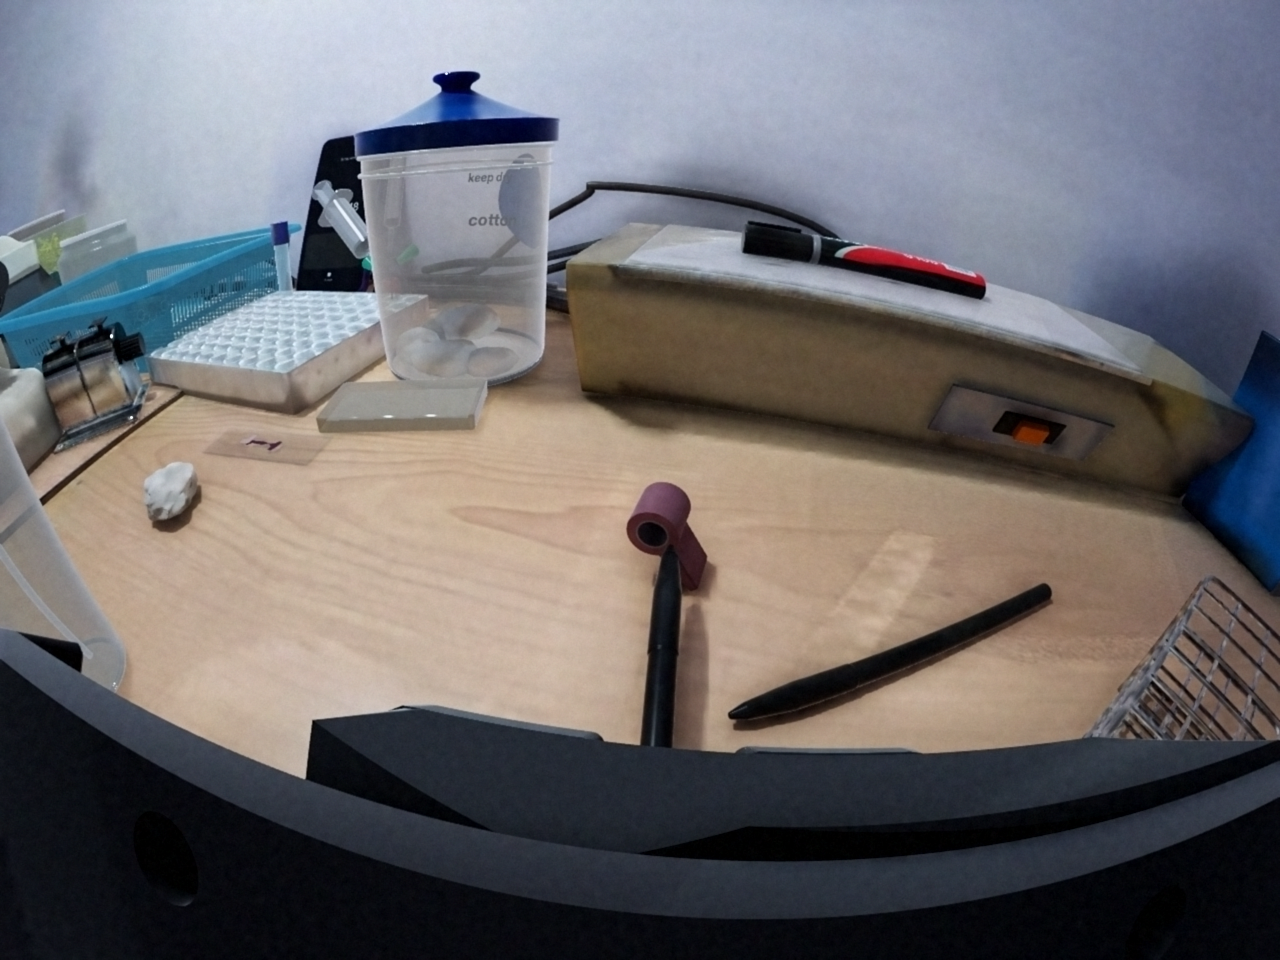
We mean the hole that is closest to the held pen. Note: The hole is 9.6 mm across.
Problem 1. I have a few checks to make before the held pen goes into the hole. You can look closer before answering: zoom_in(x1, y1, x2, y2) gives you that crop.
zoom_in(620, 490, 750, 620)
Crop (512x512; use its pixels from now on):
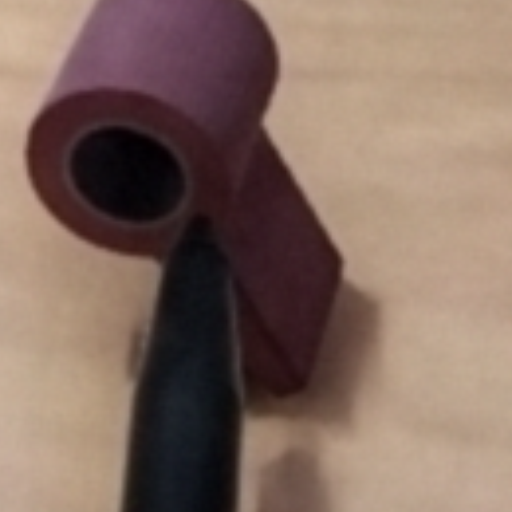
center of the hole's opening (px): x=127, y=175
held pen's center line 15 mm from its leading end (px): x=191, y=361
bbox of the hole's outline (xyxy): [68, 126, 185, 223]
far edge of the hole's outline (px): x=110, y=217
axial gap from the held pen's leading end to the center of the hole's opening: 2 mm
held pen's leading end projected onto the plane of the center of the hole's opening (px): x=205, y=204
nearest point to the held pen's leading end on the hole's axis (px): x=119, y=191
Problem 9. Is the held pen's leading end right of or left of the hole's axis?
right
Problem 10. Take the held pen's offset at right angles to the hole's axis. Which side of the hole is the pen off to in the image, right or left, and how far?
Right, 7 mm
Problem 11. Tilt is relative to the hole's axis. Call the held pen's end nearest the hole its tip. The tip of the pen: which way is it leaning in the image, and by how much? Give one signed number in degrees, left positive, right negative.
12°
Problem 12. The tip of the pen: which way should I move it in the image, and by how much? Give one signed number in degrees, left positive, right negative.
-12°
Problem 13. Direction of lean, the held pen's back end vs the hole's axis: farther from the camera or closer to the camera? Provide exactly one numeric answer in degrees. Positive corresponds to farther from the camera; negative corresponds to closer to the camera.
0
